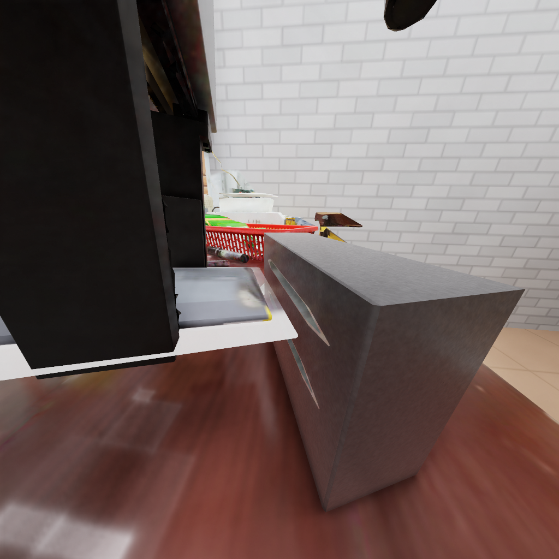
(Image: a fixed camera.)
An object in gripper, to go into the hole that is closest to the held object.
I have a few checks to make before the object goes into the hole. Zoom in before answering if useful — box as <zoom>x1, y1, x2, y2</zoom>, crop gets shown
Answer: <zoom>130, 160, 350, 380</zoom>
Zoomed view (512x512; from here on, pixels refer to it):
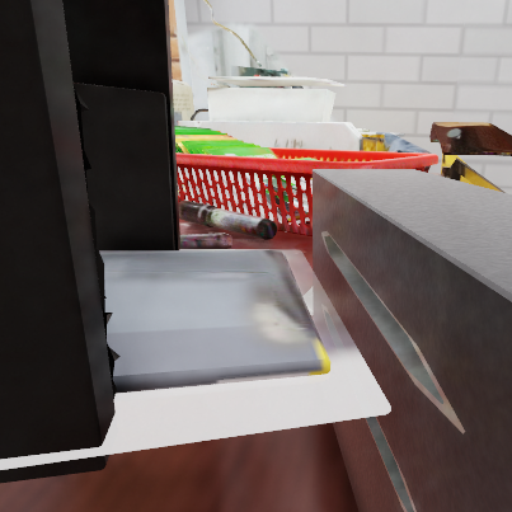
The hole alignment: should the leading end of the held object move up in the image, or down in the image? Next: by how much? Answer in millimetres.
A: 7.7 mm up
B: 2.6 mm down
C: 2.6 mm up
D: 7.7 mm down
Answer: C
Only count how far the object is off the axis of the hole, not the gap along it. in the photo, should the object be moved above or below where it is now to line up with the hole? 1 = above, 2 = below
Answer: 1
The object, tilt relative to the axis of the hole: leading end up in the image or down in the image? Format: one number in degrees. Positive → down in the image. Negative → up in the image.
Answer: 1
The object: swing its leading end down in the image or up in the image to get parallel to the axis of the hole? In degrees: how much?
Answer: up, 1°
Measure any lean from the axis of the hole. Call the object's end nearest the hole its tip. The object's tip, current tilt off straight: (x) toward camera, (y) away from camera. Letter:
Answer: y
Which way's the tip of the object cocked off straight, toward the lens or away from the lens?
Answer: Away
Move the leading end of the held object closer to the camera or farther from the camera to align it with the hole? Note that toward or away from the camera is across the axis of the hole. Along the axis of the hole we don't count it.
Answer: closer
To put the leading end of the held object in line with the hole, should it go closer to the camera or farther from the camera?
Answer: closer
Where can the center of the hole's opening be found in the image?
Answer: [358, 285]
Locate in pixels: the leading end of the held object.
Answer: [331, 298]
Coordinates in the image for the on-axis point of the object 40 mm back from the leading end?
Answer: [144, 309]
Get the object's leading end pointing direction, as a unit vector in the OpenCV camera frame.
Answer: [0.96, -0.04, 0.29]
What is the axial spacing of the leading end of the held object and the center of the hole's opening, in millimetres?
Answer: 5.4 mm
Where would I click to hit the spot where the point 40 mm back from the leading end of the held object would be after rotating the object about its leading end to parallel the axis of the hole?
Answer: [147, 311]
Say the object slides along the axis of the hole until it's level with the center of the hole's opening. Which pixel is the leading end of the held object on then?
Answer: [353, 296]
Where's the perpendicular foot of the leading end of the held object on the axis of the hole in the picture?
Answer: [335, 286]
